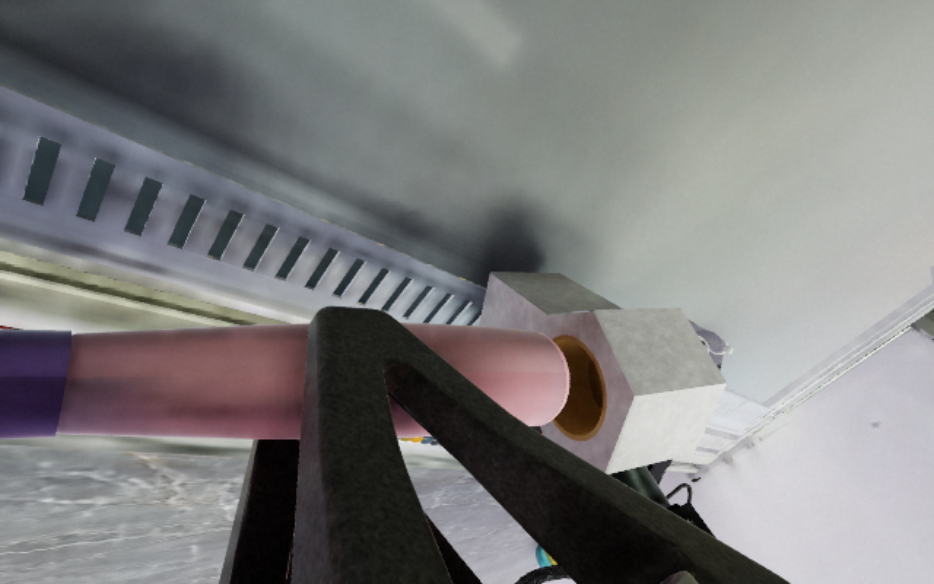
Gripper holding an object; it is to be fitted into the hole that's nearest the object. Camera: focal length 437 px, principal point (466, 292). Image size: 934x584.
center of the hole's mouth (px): (569, 386)
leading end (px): (532, 375)
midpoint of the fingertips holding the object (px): (324, 374)
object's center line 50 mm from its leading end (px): (397, 387)
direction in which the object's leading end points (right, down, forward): [0.69, 0.08, 0.72]
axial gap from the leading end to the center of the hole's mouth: 13.2 mm
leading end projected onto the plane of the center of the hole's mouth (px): (567, 371)
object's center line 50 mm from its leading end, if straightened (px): (365, 392)
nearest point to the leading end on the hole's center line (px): (534, 390)
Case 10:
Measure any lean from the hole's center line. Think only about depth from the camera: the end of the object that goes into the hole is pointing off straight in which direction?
Away from the camera
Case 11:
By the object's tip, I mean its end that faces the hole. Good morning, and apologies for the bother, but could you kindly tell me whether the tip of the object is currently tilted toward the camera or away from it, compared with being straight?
Away
